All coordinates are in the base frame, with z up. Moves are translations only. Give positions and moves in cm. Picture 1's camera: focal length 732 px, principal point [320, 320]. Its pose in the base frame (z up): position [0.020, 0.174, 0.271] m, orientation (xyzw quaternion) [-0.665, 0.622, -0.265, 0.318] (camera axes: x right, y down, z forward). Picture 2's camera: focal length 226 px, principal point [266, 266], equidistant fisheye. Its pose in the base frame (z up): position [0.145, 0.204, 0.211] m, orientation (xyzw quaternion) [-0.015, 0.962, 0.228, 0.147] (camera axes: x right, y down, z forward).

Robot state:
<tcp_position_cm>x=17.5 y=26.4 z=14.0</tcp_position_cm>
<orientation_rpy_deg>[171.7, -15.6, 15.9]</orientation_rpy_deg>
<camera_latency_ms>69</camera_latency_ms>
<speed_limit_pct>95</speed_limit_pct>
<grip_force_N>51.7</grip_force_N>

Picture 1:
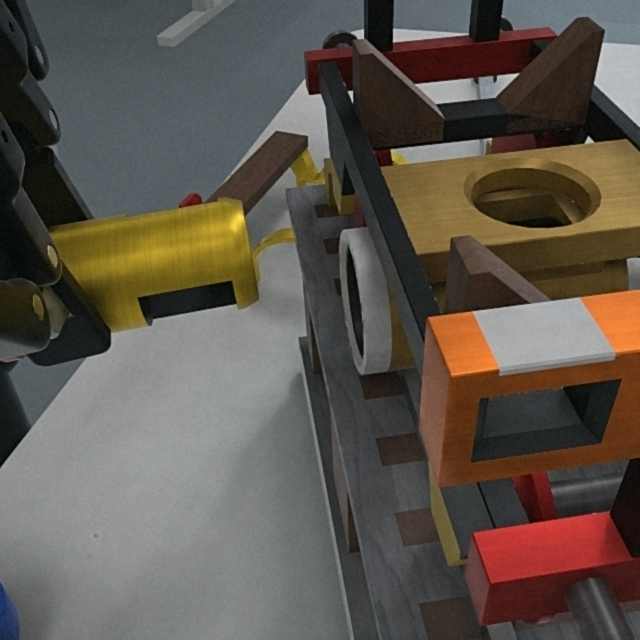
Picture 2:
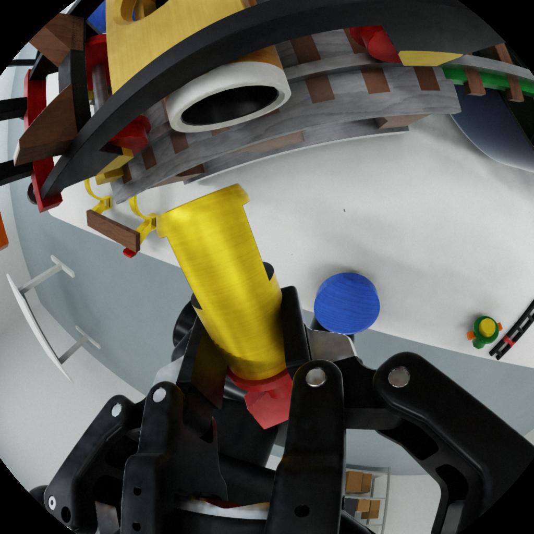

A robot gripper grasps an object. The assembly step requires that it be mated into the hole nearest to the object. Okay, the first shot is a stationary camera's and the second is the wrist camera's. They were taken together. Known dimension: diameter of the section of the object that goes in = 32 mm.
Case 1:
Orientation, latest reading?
[171.7, -15.6, 15.9]
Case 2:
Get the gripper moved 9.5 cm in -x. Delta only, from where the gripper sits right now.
x=-9.5 y=0.0 z=0.0
